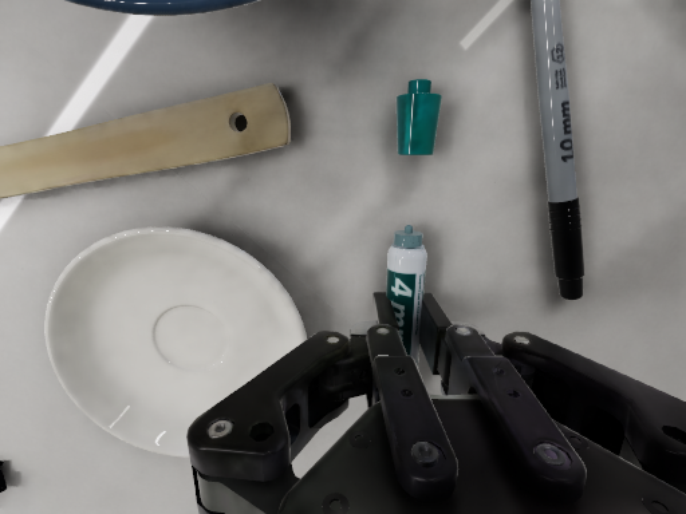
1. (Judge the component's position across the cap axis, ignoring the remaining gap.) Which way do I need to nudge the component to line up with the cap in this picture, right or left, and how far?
Right, 0.9 mm

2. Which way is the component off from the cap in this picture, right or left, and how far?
Left, 0.9 mm
